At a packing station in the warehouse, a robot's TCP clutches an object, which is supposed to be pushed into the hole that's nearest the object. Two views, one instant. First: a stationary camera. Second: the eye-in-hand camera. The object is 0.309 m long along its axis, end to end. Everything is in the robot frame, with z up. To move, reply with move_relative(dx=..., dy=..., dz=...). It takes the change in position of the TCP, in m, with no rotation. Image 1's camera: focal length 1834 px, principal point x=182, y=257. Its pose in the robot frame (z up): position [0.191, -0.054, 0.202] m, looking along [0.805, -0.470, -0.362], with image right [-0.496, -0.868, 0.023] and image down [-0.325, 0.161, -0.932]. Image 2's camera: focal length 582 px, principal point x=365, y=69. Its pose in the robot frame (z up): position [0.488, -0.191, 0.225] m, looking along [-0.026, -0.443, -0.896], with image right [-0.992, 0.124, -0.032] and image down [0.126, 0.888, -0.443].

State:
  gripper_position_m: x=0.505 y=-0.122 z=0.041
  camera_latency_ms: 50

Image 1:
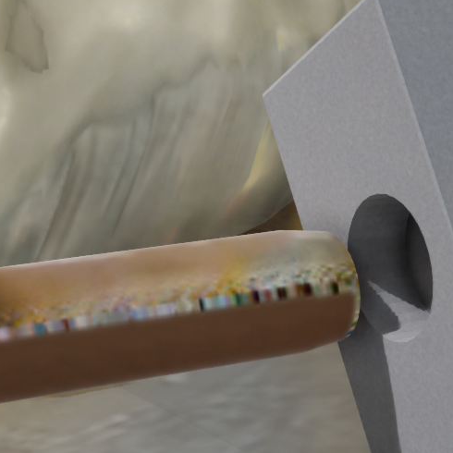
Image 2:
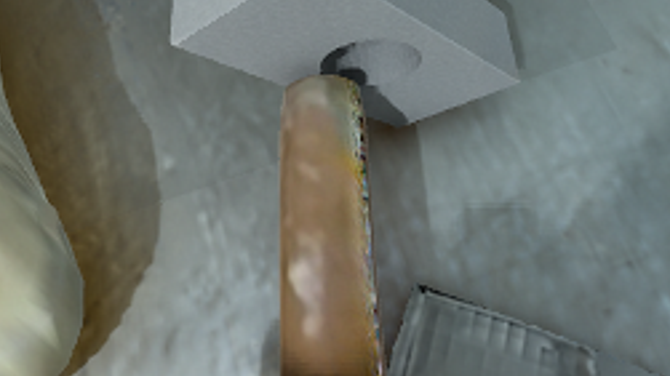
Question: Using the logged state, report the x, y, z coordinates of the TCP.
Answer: x=0.505 y=-0.122 z=0.041
